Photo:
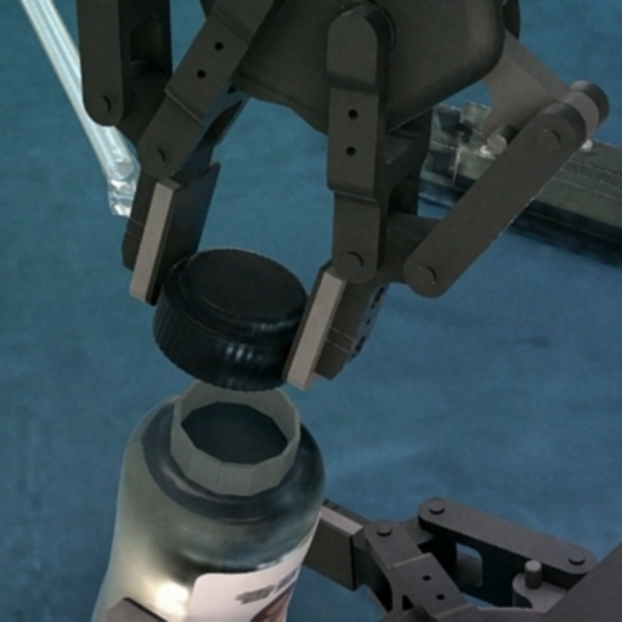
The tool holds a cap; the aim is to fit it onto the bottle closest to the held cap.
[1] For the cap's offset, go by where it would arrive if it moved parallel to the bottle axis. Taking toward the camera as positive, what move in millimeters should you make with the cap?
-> 1 mm
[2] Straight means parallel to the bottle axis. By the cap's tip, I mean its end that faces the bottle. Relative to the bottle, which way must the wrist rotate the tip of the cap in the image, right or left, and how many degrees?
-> Right, 4.2 degrees
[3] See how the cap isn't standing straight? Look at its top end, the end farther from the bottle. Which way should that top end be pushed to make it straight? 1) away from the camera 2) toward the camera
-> 2
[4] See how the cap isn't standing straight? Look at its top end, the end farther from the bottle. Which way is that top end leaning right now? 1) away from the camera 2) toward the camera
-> 1
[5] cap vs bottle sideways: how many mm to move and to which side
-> 7 mm, right
